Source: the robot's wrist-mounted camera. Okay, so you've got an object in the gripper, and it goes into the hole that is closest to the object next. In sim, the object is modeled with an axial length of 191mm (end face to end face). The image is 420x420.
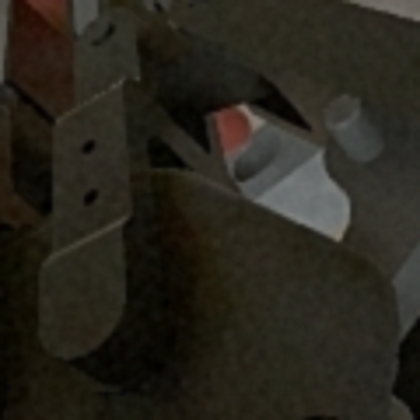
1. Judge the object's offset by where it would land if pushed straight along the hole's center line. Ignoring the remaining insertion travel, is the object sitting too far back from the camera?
No.
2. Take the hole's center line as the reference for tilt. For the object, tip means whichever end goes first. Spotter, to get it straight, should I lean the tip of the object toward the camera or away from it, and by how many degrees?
Toward the camera, 10°
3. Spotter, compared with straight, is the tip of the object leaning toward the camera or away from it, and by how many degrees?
Away from the camera, 10°
